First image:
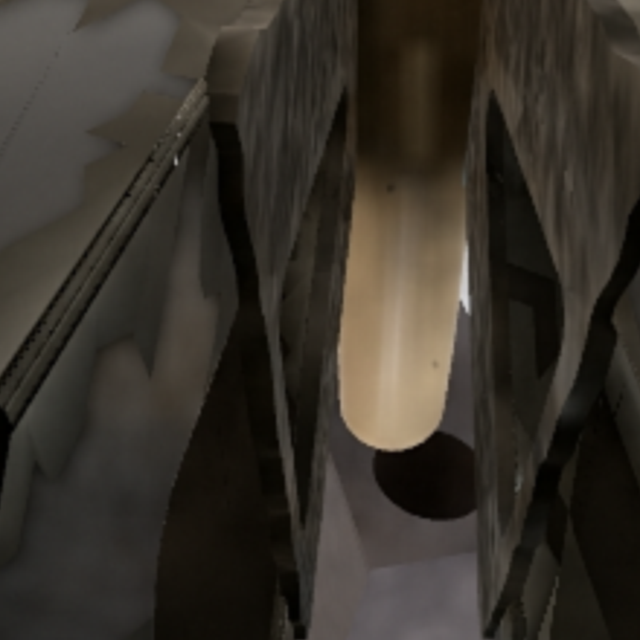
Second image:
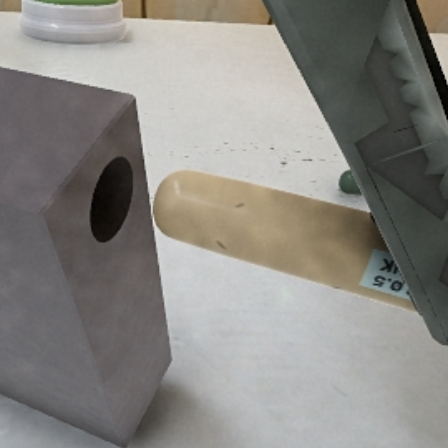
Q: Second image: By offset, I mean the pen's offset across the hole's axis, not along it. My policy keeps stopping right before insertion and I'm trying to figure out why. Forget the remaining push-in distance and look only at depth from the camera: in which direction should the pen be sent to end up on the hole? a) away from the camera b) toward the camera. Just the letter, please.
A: b
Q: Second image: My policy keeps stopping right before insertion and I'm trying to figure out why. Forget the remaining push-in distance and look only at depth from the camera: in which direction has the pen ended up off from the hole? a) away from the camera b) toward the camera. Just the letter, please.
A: a
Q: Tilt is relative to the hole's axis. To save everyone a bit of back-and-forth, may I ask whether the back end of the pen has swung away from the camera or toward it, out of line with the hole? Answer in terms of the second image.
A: Away
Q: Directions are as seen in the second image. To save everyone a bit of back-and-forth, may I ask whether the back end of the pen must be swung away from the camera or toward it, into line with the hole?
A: Toward
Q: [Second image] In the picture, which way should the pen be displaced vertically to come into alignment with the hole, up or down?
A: Down
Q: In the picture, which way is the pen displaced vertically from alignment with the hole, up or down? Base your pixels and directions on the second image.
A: Up
